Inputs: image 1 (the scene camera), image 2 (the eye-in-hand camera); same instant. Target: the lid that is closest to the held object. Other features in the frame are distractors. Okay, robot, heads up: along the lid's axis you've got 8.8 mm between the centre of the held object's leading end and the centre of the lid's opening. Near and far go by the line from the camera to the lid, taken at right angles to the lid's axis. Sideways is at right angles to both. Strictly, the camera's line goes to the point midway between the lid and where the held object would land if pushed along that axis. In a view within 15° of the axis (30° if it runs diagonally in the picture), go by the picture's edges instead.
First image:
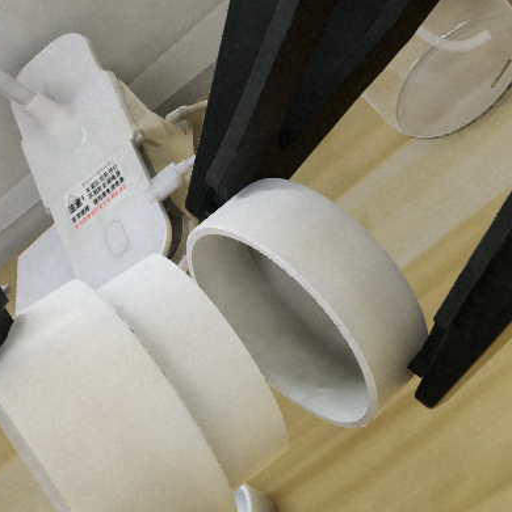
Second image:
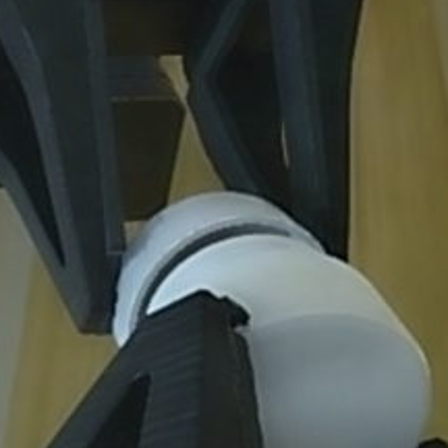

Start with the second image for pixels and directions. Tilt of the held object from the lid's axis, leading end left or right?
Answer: Right
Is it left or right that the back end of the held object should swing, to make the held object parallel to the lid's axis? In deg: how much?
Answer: 9° right
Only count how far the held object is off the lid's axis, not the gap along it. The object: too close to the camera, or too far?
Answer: Too close
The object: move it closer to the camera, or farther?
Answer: Farther
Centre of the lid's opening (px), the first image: (276, 330)
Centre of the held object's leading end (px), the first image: (215, 353)
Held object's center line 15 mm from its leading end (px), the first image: (109, 429)
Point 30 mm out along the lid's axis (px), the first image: (93, 503)
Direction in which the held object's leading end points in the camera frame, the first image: [0.75, -0.49, 0.43]
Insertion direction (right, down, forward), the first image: [0.64, -0.55, 0.53]
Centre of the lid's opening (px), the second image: (235, 320)
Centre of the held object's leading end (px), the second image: (248, 328)
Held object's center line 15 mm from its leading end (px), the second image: (278, 392)
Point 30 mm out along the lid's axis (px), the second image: (331, 431)
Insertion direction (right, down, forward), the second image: [-0.35, -0.25, 0.90]
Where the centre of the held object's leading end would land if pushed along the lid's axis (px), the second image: (224, 301)
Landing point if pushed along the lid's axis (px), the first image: (265, 307)
